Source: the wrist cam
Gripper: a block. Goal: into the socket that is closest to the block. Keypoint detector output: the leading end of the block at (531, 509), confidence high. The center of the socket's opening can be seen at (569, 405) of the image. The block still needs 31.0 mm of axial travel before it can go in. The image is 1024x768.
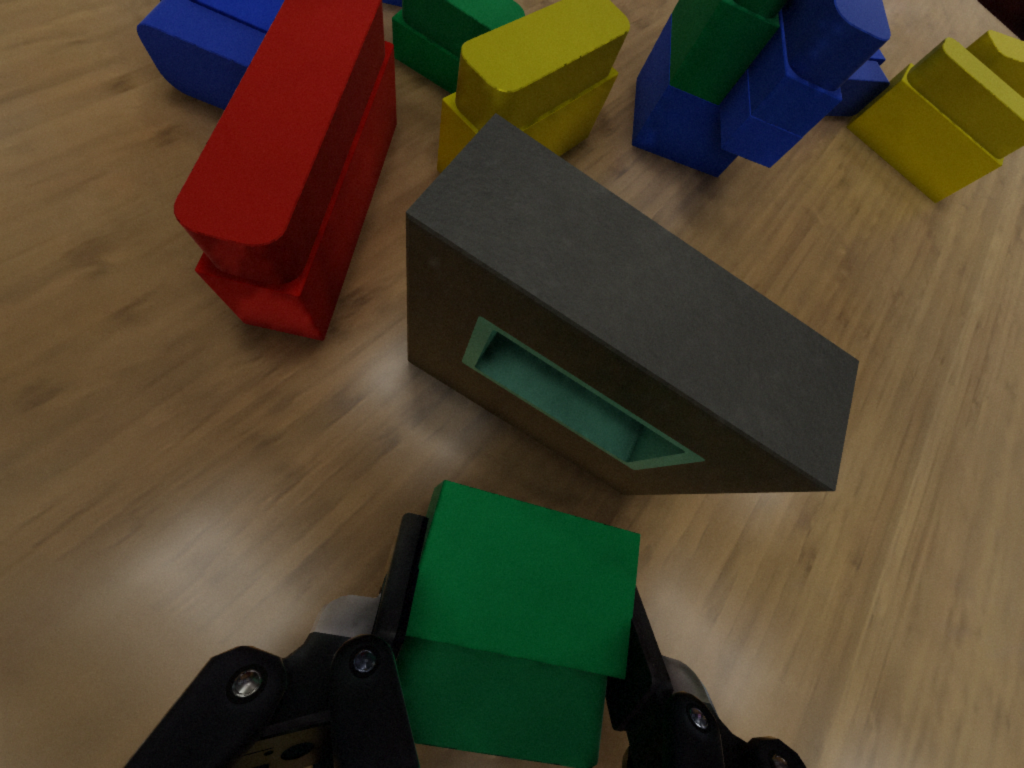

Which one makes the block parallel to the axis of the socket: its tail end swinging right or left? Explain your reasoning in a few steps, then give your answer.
Leading end at (531, 509)
50 mm back along its center line: (494, 690)
If it were straight, that would be at (450, 671)
The difference has a component of 48.3 px right
At about 3.67 px/mm, that's 48.3 / 3.67 = 13.2 mm
Its tail end leans asin(13.2 / 50) = 15° that way, so its leading end points left
Answer: left
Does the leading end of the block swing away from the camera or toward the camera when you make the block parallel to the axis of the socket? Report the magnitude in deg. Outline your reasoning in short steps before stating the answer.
If it were straight, the block would be seen about 83° from end-on
It's seen about 85° from end-on
Its tail end leans 85 - 83 = 2° away from the camera, so its leading end points toward the camera
Answer: away, 2°
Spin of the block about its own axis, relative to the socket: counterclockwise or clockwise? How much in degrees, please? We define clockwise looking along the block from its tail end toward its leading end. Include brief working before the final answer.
Across its leading end, its midline runs from (438, 483) to (615, 532)
Matched to the socket, that would run from (438, 484) to (616, 532)
So it's rolled about 1° clockwise
Answer: clockwise, 1°
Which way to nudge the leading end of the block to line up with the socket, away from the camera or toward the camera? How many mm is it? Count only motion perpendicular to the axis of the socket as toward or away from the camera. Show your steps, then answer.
Leading end at (531, 509), socket at (569, 405)
Gap along the axis ≈ 31.0 mm
Pushed straight in, it lands at (570, 430)
Its miss has a component of 21.6 px away from the camera
Scale that way ≈ 1.07 px/mm
Offset = 21.6 / 1.07 = 20.2 mm
Answer: toward, 20.2 mm
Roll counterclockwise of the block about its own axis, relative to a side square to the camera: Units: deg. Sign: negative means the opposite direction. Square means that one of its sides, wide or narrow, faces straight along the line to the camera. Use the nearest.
-18
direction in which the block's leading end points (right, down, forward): [0.23, -0.90, 0.38]
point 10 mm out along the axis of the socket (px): (555, 432)
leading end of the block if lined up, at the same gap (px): (523, 494)
